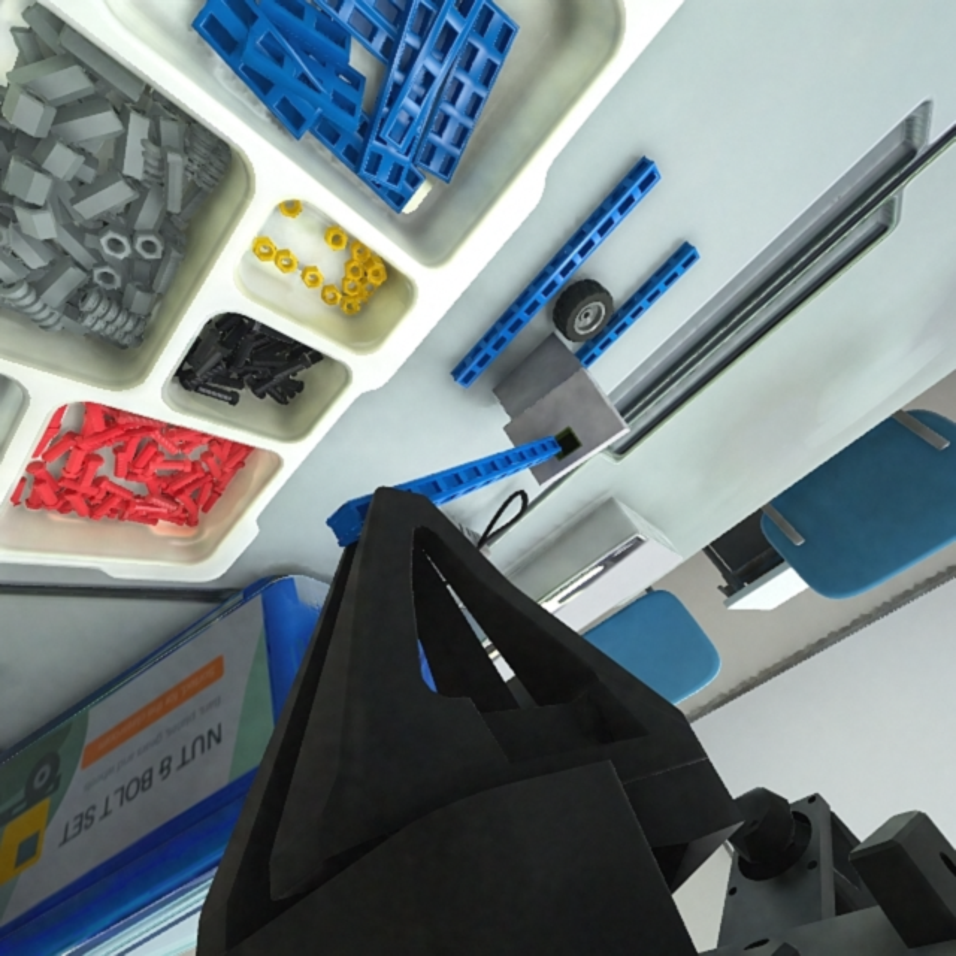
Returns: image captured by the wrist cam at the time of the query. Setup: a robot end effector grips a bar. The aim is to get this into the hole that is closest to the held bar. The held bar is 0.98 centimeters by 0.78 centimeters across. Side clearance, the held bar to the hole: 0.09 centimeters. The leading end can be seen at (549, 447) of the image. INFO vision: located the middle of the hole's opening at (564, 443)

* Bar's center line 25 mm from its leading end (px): (526, 456)
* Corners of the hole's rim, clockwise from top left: (548, 442), (568, 428), (580, 445), (559, 459)
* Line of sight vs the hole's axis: 13°
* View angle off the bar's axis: 23°
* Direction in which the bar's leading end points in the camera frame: [0.50, -0.19, 0.84]

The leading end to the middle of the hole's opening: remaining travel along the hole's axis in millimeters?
Can't tell exactly when looking along the axis: about 0 to 12 mm. A side view would help.
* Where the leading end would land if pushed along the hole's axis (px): (551, 447)
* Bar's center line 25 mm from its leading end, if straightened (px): (533, 448)

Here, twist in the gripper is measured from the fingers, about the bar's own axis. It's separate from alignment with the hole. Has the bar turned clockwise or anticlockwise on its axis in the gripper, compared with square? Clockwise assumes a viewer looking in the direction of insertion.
Clockwise

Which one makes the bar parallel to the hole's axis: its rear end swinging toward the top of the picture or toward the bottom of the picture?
Up

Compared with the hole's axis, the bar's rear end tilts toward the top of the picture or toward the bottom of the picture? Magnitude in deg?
Down, 7°

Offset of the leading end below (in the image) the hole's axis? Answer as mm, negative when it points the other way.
+1.9

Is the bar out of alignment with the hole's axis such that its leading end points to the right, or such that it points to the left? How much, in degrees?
Right, 7°

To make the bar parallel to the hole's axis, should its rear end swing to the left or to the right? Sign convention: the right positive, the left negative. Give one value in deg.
+7
